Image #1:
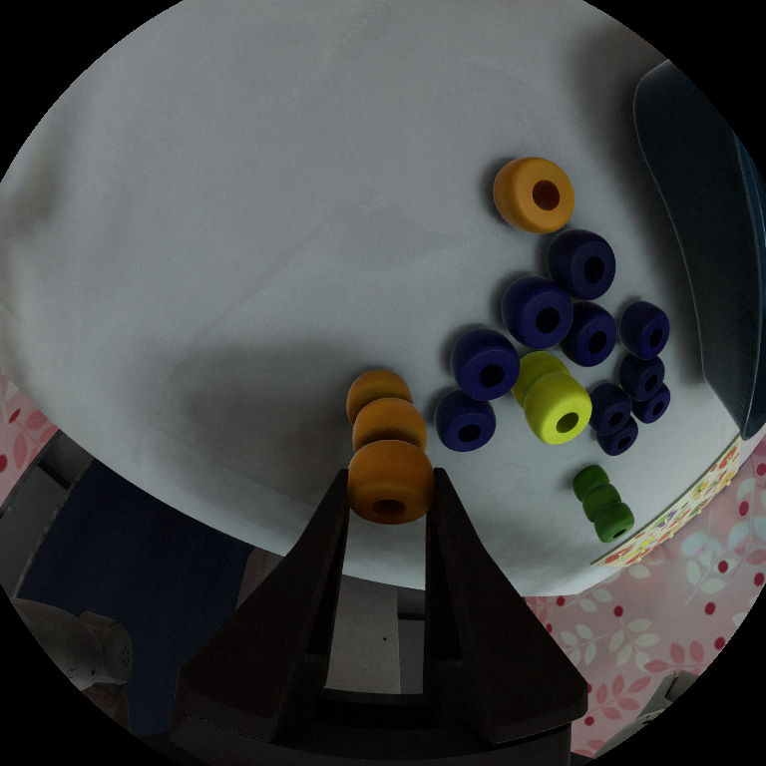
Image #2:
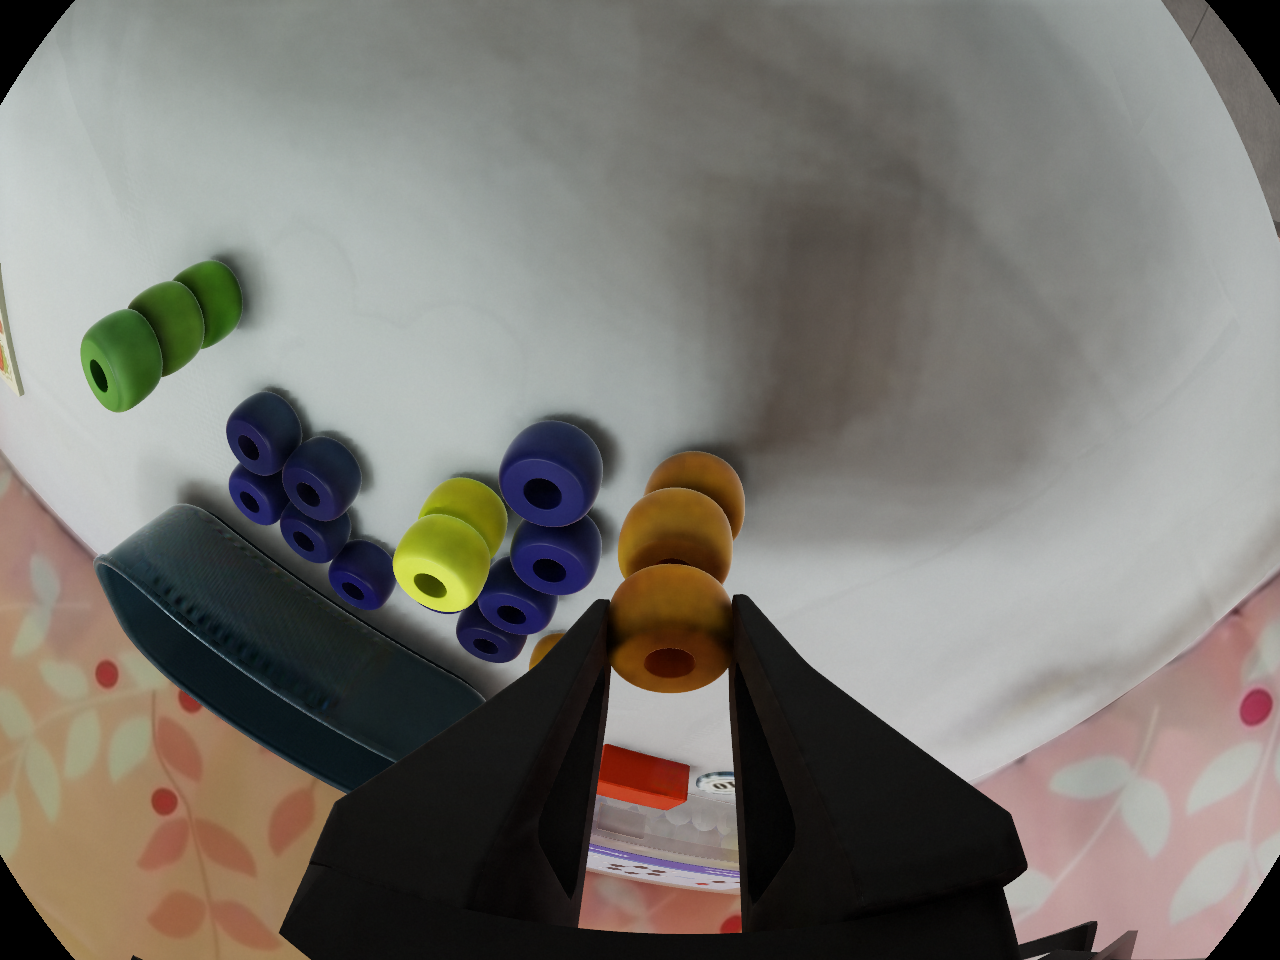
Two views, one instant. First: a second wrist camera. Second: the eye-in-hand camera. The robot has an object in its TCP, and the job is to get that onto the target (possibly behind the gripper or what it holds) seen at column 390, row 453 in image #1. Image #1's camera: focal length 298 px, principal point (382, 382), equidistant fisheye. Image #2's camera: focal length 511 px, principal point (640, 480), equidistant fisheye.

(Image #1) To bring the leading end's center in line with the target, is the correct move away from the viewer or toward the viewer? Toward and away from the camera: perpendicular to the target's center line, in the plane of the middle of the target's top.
Away

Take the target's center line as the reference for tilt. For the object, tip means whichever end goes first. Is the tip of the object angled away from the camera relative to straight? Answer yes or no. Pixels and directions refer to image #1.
no

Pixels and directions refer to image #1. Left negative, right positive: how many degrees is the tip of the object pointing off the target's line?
4°

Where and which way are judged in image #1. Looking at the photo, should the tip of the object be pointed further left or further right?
It should be pointed further left.

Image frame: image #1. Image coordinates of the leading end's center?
(391, 462)

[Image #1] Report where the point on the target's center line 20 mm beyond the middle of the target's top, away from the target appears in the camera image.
(392, 498)

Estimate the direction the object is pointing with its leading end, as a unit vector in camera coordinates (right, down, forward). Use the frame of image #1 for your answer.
[0.06, -0.59, 0.80]

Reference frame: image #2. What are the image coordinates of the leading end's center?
(671, 600)

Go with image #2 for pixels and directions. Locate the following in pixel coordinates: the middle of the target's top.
(672, 574)

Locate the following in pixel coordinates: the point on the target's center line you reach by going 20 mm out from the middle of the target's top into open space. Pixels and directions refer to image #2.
(665, 642)

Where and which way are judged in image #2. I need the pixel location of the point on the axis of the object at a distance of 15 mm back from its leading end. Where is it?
(670, 651)

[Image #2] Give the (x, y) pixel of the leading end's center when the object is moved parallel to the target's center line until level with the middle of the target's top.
(673, 580)

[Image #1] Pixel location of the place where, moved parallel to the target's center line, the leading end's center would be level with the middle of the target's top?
(390, 449)

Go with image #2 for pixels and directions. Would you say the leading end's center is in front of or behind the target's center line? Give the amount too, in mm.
Behind, 2.2 mm

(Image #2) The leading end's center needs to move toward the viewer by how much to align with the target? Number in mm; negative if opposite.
2.2
